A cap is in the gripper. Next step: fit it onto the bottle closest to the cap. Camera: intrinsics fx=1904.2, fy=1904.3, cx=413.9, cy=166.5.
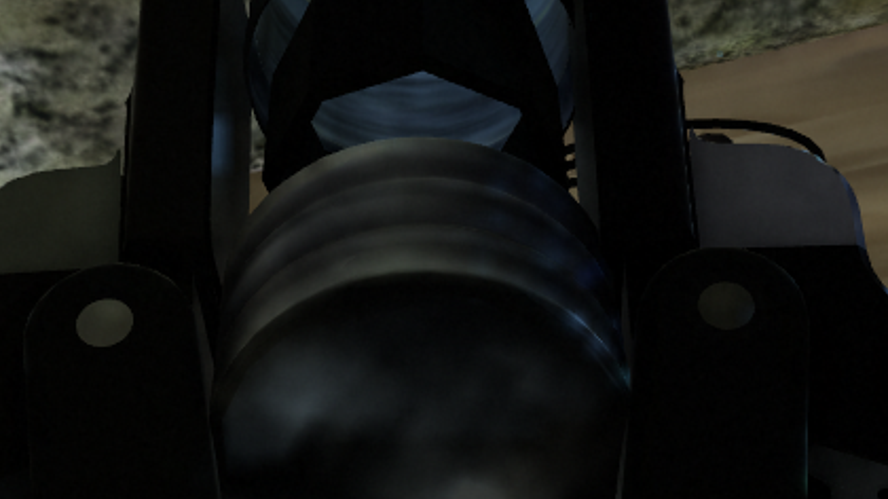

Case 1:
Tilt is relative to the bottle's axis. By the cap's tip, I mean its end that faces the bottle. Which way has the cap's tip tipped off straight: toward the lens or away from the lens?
Away from the lens, by 2°.
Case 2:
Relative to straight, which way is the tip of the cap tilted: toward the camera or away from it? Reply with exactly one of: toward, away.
away
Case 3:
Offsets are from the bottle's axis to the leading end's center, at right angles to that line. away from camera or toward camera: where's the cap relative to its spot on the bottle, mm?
away from camera, 3 mm
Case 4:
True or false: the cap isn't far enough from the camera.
False
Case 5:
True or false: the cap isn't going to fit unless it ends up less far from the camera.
True
